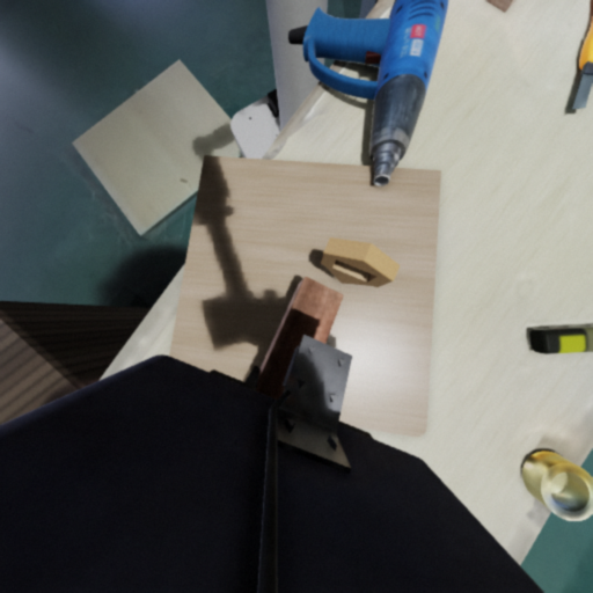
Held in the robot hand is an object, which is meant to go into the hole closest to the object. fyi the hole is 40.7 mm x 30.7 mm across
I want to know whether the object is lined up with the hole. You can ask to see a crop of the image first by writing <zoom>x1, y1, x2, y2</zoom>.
<zoom>230, 220, 470, 460</zoom>
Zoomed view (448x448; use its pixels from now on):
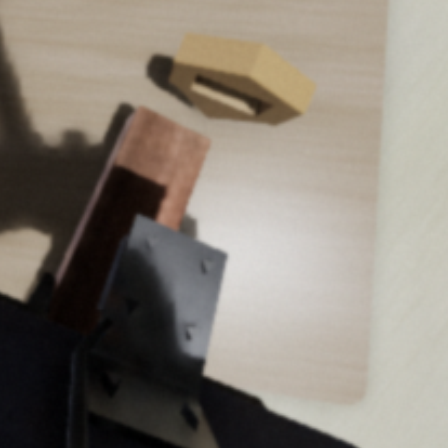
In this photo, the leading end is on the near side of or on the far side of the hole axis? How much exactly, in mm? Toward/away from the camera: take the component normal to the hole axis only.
Can't tell exactly from this view: somewhere between 11.0 mm to the near side and 6.0 mm to the far side. I'd look again from closer, or from another side.
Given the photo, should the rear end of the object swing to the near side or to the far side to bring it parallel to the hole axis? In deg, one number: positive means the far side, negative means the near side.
10
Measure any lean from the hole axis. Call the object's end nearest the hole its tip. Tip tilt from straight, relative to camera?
10° away from the camera.
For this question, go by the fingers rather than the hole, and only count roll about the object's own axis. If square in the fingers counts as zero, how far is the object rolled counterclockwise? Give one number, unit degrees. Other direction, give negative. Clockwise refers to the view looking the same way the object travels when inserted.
-2
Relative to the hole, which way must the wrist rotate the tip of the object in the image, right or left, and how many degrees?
Right, 2 degrees
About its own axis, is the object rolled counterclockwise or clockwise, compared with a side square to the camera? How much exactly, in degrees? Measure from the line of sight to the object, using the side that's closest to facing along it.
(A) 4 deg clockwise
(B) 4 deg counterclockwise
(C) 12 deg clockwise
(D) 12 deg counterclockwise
C
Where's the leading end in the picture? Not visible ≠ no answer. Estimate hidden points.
[167, 128]
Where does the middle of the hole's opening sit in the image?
[228, 96]
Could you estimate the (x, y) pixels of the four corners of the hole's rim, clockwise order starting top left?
[197, 74], [274, 105], [255, 116], [190, 89]
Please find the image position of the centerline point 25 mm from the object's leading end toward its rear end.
[149, 171]
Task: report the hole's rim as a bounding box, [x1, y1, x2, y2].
[190, 74, 274, 116]
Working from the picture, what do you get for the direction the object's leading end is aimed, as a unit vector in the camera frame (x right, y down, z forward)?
[0.40, -0.89, 0.24]
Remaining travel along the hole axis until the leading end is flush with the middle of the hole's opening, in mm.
30.1 mm
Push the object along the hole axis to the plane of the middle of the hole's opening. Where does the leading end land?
[189, 77]
